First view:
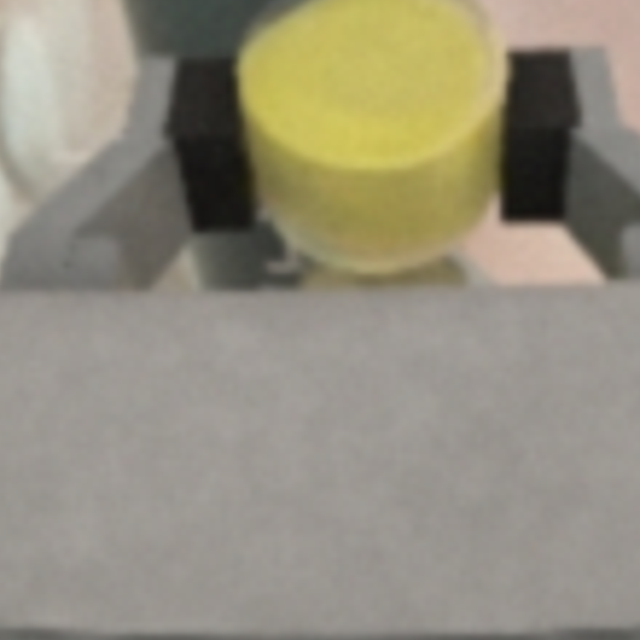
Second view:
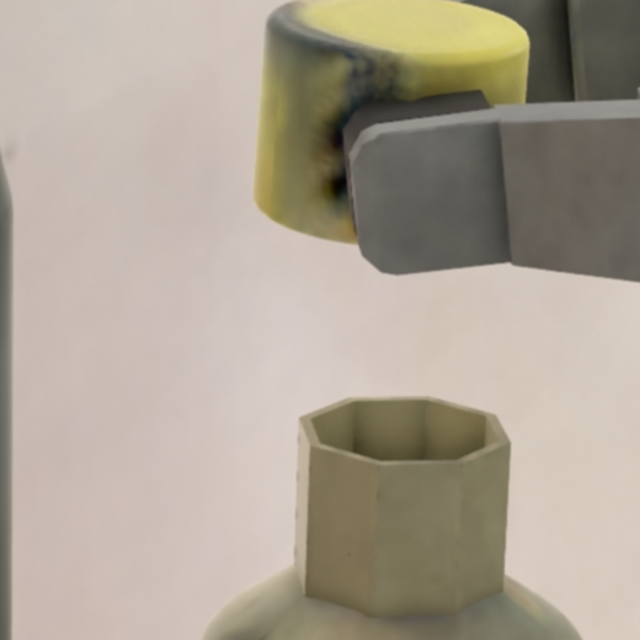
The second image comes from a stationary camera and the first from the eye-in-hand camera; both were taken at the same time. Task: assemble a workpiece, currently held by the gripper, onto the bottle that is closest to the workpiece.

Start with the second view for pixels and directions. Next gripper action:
Shift the workpiece 4 mm right. Then push it straight on.
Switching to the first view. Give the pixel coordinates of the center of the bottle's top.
(384, 301)
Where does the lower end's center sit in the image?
(377, 169)
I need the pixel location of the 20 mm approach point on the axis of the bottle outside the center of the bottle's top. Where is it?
(381, 231)
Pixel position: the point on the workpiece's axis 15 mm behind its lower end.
(373, 104)
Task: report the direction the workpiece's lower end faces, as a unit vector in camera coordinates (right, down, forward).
[-0.01, 0.61, 0.79]
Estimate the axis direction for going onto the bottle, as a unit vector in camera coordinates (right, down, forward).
[-0.02, 0.64, 0.77]
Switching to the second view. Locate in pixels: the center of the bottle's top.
(403, 429)
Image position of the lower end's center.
(383, 212)
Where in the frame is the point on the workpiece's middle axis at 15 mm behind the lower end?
(392, 98)
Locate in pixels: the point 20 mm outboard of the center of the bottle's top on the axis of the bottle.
(409, 283)
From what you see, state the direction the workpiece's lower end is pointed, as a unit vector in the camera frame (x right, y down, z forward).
[-0.07, 0.94, 0.33]
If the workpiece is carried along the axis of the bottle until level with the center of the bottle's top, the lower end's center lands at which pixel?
(375, 430)
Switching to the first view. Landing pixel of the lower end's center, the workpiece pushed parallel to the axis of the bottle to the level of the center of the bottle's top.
(382, 281)
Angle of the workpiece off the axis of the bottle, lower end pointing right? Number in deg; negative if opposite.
0.7
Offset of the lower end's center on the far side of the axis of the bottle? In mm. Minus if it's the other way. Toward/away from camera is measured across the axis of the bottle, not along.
4
